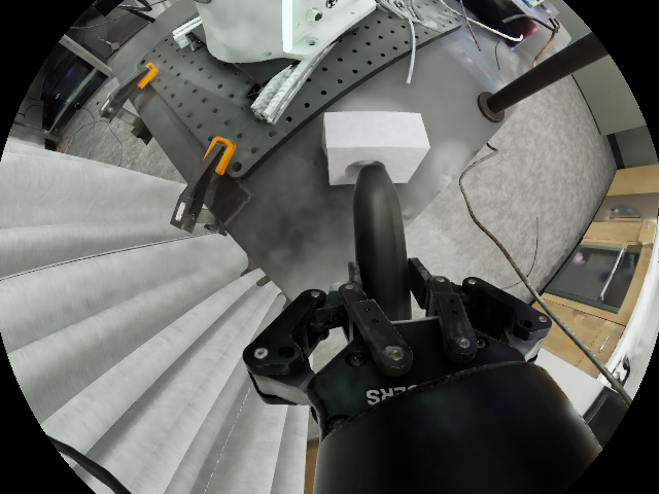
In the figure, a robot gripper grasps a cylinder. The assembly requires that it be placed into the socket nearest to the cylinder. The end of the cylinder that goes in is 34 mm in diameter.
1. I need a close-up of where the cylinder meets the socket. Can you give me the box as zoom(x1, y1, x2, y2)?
zoom(260, 110, 470, 320)
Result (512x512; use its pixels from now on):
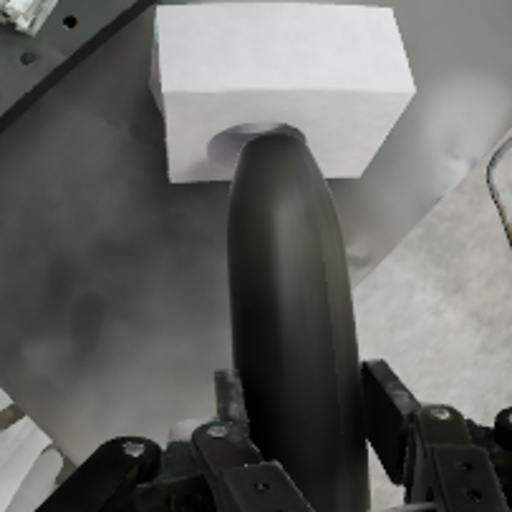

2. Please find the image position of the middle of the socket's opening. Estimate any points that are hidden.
(256, 147)

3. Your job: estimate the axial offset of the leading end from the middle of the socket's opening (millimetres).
4.1 mm

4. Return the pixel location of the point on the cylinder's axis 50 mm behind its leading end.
(288, 283)

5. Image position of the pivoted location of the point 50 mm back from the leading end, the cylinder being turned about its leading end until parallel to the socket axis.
(289, 287)

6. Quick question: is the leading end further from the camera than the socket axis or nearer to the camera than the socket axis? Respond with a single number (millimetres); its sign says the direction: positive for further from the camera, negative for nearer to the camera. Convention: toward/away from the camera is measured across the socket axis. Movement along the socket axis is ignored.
-3.8

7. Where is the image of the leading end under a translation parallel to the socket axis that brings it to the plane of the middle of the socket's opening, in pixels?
(271, 140)

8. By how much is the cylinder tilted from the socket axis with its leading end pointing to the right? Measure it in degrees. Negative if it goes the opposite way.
0

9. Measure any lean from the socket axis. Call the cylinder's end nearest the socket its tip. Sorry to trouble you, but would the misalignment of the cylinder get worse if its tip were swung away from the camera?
Yes

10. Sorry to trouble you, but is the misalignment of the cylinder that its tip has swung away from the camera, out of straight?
Yes

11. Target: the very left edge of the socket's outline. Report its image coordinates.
(205, 153)
